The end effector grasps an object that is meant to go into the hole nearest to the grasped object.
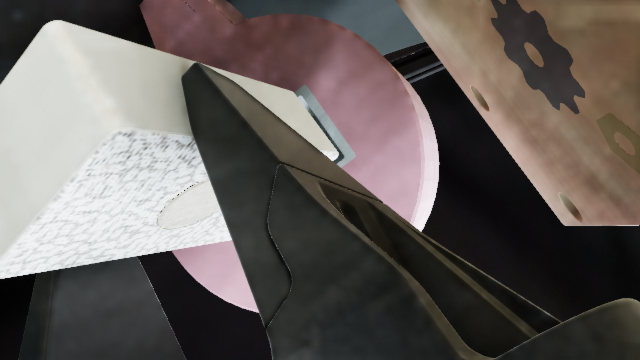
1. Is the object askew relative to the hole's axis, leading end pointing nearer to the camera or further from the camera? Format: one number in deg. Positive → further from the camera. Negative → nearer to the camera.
-7

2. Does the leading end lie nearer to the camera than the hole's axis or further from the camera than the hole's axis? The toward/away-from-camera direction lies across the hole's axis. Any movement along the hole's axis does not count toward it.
nearer

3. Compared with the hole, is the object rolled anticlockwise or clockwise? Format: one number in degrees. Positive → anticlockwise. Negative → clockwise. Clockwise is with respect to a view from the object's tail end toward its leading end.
+3

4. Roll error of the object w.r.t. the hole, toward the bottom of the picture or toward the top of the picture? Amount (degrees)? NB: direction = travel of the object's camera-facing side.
3° up
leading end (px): (270, 166)
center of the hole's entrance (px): (272, 164)
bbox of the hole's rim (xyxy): [205, 93, 345, 233]
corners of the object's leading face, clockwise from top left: (207, 177), (296, 91), (342, 154), (245, 238)
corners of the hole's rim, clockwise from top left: (205, 171), (301, 93), (345, 157), (243, 233)
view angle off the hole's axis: 24°
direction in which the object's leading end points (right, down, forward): [0.45, 0.00, 0.90]
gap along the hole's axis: 9.0 mm
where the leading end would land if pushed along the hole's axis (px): (283, 167)
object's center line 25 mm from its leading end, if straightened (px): (222, 165)
